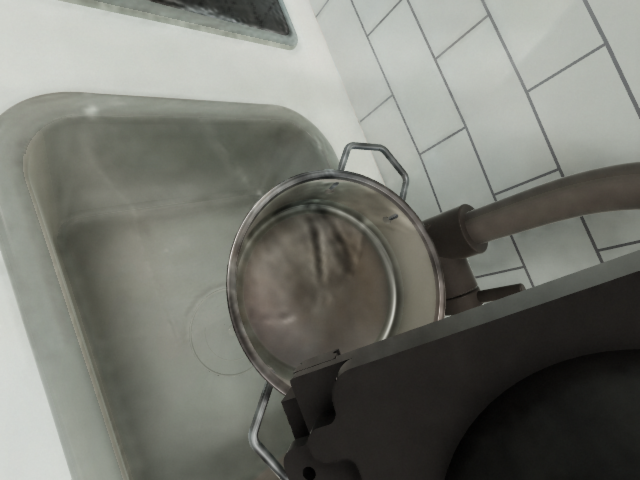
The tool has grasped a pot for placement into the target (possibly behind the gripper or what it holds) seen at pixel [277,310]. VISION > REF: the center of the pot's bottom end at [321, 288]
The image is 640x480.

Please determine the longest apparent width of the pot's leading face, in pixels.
178 px

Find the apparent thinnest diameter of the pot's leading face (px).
161 px

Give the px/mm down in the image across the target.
2.0

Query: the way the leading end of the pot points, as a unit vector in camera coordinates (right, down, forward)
[-0.38, 0.23, 0.89]

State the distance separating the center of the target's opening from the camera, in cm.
17.4 cm

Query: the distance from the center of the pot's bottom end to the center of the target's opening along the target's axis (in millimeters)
23 mm

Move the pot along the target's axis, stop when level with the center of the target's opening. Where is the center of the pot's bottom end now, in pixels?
[296, 296]

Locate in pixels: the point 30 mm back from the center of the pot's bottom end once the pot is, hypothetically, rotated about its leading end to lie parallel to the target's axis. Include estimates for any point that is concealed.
[364, 275]

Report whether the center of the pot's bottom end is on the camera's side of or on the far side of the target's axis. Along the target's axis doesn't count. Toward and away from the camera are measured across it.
far side

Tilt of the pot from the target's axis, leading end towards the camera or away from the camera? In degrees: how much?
away, 16°

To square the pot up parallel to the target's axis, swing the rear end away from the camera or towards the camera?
away
